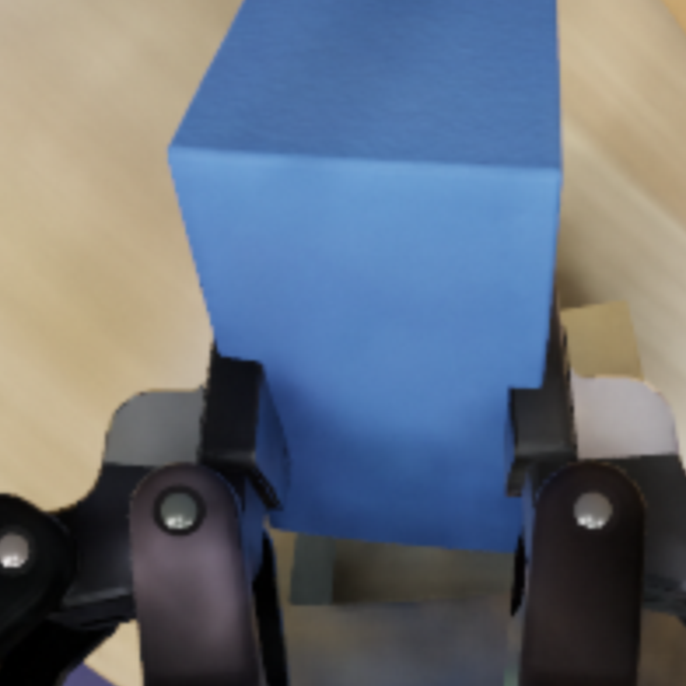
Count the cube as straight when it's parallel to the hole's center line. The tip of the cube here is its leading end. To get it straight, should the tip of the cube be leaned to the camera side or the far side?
Lean it 6° to the camera side.

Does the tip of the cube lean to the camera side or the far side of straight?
It leans to the far side, by 6°.

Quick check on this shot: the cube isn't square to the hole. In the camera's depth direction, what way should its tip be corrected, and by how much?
Toward the camera, 6°

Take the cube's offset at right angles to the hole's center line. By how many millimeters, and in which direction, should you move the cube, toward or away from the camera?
2.2 mm away from the camera

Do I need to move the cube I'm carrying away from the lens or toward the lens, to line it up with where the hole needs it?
I need to move it away from the lens.

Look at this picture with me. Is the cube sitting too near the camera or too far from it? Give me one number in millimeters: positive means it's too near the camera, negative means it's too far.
+2.2 mm

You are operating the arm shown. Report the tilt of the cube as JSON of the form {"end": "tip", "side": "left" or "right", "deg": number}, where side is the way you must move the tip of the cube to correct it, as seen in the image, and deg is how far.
{"end": "tip", "side": "right", "deg": 8}

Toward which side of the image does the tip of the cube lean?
Left

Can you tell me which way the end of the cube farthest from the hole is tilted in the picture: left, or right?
Right

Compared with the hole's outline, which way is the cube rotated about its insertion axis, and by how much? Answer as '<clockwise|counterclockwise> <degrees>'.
clockwise 6

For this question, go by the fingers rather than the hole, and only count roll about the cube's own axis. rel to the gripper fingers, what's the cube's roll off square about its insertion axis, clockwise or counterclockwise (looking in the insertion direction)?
clockwise

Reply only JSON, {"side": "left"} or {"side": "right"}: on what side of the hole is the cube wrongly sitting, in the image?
{"side": "right"}
